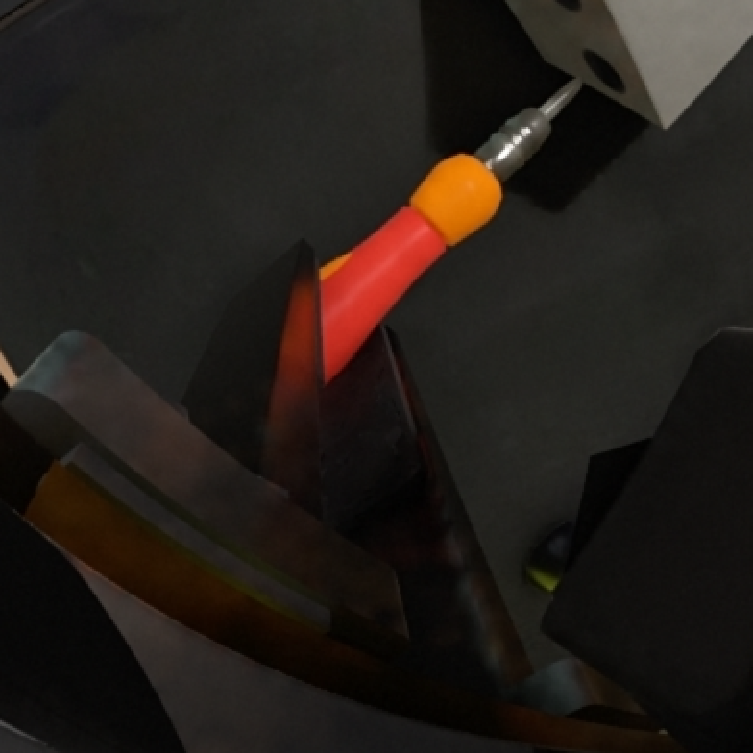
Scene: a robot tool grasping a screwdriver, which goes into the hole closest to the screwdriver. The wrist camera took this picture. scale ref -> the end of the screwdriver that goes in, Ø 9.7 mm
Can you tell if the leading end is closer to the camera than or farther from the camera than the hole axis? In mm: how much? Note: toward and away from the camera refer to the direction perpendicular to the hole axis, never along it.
2.1 mm closer
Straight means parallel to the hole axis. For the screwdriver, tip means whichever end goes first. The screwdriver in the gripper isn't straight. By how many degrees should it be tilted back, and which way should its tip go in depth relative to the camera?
12°, tip toward the camera
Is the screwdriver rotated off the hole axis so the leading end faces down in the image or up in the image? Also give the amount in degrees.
0°
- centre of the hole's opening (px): [604, 71]
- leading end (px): [582, 77]
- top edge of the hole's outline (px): [584, 51]
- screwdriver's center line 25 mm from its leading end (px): [514, 144]
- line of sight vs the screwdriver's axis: 61°
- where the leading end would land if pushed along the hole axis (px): [598, 62]
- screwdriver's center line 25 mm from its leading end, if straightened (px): [510, 147]
